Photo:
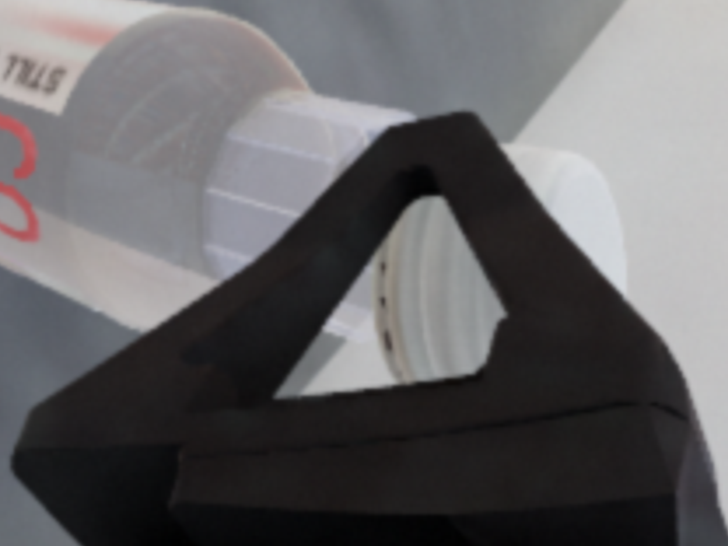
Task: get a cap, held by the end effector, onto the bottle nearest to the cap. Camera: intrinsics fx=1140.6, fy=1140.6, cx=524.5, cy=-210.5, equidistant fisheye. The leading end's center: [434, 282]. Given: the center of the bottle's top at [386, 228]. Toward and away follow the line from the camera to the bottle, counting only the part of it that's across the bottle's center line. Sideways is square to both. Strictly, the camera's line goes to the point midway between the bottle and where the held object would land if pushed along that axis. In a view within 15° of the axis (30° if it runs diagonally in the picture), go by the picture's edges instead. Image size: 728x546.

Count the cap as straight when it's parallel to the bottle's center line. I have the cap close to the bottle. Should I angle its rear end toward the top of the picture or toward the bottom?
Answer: Bottom
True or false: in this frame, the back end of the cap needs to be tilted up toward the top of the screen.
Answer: False
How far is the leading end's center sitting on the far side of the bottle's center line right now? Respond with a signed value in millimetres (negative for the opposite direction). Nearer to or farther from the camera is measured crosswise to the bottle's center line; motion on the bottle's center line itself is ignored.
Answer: 7.7
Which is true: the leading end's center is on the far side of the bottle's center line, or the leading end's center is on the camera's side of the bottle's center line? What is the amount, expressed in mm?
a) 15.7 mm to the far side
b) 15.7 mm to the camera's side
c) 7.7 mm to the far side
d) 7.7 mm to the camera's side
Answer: c
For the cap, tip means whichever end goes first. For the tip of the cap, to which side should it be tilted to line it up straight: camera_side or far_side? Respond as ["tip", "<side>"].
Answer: ["tip", "far_side"]
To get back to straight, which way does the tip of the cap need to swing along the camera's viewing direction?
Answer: Away from the camera
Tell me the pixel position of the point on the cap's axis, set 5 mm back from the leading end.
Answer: [464, 283]
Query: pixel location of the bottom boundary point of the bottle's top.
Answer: [356, 342]
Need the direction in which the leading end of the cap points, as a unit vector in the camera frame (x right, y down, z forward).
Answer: [-0.92, 0.16, 0.36]
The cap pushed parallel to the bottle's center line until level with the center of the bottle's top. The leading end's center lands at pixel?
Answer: [404, 274]
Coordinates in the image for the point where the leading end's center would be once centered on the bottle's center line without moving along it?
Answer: [417, 235]
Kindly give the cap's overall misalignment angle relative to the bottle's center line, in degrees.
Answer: 12.3 degrees
